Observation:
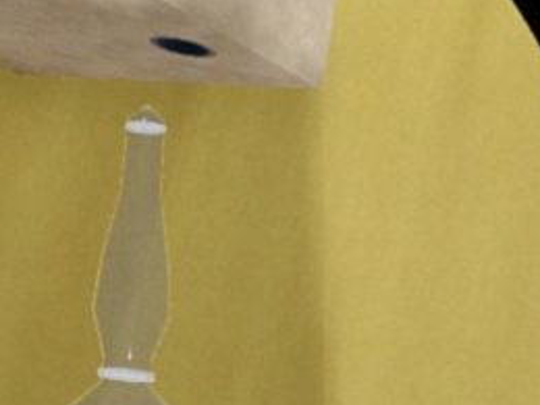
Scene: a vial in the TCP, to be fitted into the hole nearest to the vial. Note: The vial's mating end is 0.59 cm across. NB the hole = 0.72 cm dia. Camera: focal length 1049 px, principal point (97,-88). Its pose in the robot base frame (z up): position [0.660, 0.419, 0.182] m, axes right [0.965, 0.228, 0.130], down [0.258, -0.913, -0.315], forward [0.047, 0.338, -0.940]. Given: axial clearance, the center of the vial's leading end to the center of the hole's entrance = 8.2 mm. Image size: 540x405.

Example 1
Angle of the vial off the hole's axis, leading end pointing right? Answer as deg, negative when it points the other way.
-8
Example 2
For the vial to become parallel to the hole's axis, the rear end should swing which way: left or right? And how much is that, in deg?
Left, 8°
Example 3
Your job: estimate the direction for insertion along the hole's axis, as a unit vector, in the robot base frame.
[0.00, 1.00, 0.00]
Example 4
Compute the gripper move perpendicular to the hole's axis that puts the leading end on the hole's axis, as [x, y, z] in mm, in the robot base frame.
[2.7, 0.0, 0.8]
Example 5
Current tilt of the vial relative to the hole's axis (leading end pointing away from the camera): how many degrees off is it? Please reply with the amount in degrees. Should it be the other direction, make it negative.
-1
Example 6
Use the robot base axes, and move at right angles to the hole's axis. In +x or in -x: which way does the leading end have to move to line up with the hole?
+x
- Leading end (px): (147,104)
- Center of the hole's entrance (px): (182,47)
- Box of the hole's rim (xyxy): [155, 38, 209, 55]
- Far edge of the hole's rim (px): (180,53)
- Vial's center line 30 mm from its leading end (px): (127,356)
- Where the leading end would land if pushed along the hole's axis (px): (160,43)
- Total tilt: 8°
